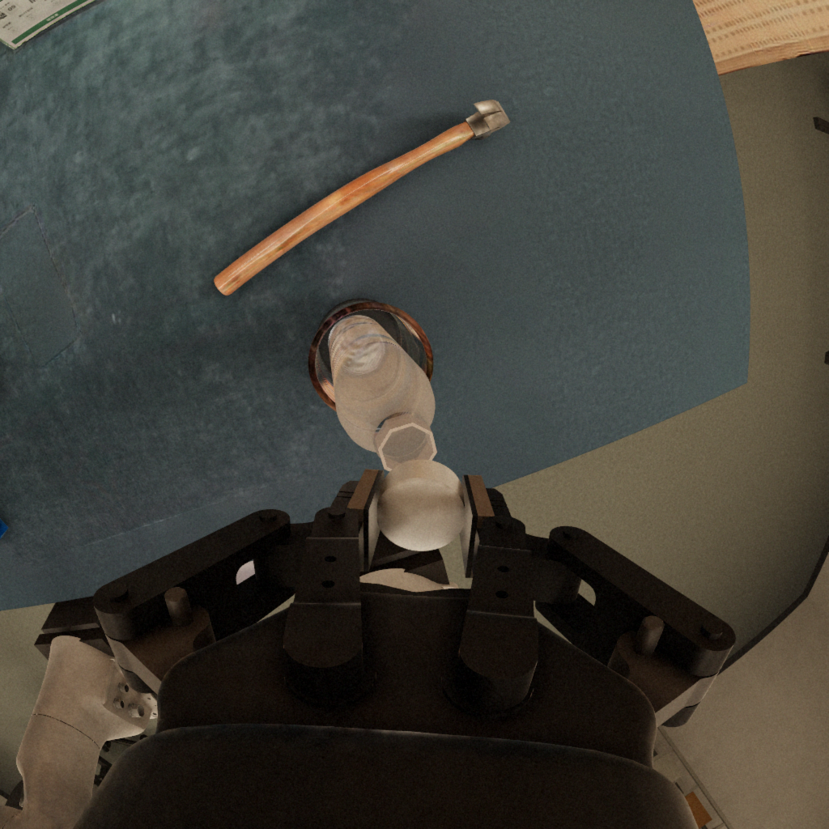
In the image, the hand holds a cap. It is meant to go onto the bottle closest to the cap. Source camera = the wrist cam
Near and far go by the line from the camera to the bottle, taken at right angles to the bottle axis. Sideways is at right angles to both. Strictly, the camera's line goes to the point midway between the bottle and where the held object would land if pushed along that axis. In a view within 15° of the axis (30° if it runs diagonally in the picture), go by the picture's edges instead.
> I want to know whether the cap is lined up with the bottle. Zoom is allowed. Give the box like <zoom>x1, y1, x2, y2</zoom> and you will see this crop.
<zoom>340, 360, 520, 540</zoom>
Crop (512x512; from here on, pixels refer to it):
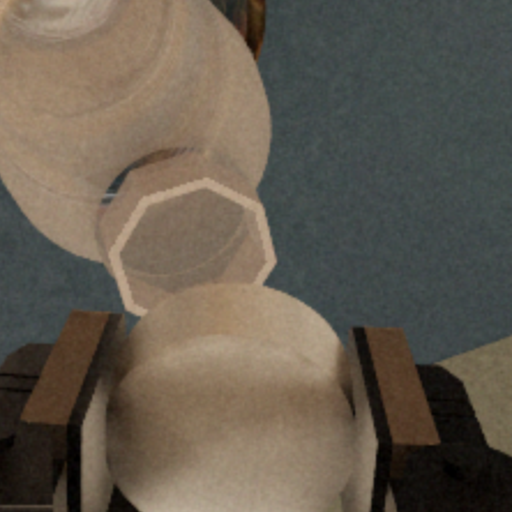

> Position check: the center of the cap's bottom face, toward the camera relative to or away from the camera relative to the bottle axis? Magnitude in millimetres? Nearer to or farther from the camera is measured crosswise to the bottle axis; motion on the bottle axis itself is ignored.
away, 5.5 mm

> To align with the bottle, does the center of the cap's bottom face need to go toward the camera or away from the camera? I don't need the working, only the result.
toward

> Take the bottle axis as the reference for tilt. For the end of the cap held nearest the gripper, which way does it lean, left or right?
left

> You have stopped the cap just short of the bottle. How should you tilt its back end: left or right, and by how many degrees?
Right, 14°

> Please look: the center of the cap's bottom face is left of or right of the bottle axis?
left

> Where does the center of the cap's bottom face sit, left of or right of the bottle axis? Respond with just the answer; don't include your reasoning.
left

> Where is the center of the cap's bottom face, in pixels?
(233, 387)

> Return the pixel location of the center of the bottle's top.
(194, 258)

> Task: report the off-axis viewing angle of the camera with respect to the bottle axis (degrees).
28°

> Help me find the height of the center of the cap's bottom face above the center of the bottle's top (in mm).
26.4 mm

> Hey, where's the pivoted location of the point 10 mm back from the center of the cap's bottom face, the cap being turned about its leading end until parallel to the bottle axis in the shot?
(252, 429)

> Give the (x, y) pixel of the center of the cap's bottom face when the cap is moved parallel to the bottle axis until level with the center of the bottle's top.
(191, 295)
